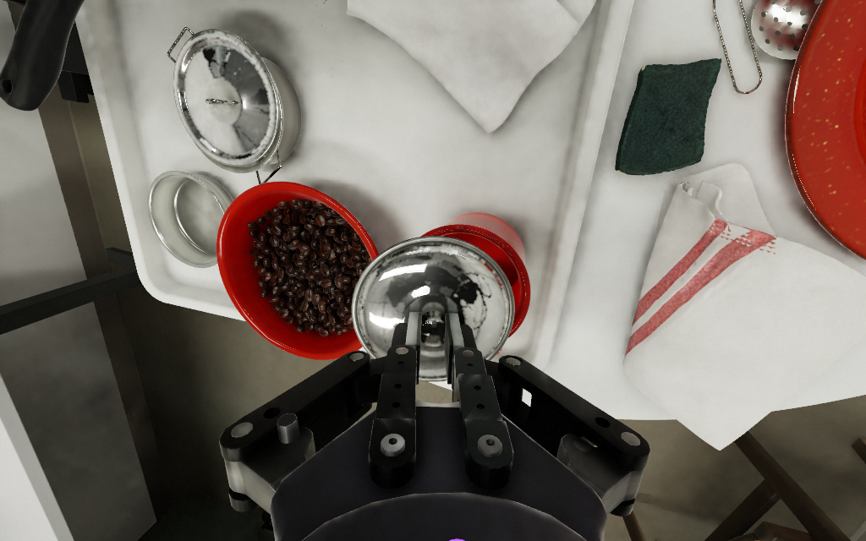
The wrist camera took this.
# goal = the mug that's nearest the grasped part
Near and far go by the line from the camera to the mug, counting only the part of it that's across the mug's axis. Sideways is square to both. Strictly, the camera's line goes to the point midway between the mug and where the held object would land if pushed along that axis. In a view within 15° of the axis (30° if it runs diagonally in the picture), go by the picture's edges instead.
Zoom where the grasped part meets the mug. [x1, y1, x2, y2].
[320, 170, 590, 440]
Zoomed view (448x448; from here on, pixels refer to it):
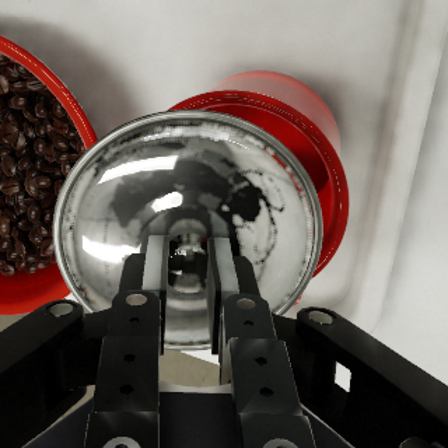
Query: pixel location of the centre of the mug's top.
(231, 204)
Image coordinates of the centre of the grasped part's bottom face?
(188, 237)
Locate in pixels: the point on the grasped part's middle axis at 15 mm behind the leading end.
(188, 258)
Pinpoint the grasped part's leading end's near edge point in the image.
(247, 119)
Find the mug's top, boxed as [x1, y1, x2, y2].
[127, 95, 346, 300]
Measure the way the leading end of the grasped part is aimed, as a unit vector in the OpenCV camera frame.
[-0.01, -0.35, 0.94]
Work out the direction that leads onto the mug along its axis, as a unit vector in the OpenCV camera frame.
[0.27, -0.33, 0.90]
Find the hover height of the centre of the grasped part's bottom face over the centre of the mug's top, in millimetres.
34
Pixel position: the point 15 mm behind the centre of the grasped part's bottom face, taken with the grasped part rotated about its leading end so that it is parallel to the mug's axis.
(176, 257)
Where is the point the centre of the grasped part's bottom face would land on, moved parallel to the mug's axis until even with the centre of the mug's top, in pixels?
(210, 200)
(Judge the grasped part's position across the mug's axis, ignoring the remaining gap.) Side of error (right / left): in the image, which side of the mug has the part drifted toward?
Left
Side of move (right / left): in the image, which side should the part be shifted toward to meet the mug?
Right
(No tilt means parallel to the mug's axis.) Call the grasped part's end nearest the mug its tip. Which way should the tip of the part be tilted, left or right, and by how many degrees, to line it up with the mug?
Right, 15 degrees
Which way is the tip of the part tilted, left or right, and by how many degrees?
Left, 15 degrees
